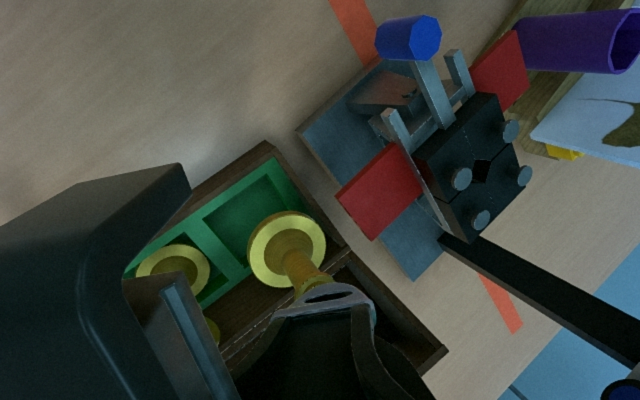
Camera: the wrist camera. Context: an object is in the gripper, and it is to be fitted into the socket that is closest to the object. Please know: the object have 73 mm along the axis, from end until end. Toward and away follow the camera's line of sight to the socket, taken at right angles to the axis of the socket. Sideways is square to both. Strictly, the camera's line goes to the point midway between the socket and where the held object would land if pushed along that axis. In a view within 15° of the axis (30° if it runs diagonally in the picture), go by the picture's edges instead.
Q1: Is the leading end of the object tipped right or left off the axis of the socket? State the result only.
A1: Right

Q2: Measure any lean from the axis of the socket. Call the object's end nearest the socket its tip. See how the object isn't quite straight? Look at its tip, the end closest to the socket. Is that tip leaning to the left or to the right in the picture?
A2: Right

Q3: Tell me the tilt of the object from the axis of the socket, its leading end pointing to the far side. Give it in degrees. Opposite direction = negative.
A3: 6

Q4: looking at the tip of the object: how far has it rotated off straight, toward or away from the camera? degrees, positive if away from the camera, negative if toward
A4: +6°

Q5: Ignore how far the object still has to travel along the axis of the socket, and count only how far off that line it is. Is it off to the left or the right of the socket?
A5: right

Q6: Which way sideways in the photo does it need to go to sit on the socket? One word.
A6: left

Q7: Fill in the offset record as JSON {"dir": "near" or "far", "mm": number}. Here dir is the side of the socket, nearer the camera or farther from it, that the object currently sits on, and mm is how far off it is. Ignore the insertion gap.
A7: {"dir": "far", "mm": 3}

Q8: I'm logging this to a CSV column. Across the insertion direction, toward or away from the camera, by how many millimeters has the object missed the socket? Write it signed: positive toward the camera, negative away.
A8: -3

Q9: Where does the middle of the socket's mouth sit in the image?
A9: [255, 222]

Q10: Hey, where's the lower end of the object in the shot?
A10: [285, 247]

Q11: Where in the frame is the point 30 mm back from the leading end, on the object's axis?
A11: [304, 276]

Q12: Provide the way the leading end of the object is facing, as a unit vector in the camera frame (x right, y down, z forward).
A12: [-0.36, -0.30, 0.88]

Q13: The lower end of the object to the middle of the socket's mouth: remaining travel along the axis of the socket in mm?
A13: 33 mm

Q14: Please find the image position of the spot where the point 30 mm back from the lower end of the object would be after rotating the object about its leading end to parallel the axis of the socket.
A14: [310, 278]

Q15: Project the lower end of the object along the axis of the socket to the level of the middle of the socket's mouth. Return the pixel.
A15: [265, 221]

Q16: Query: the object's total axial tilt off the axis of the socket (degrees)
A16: 6 degrees
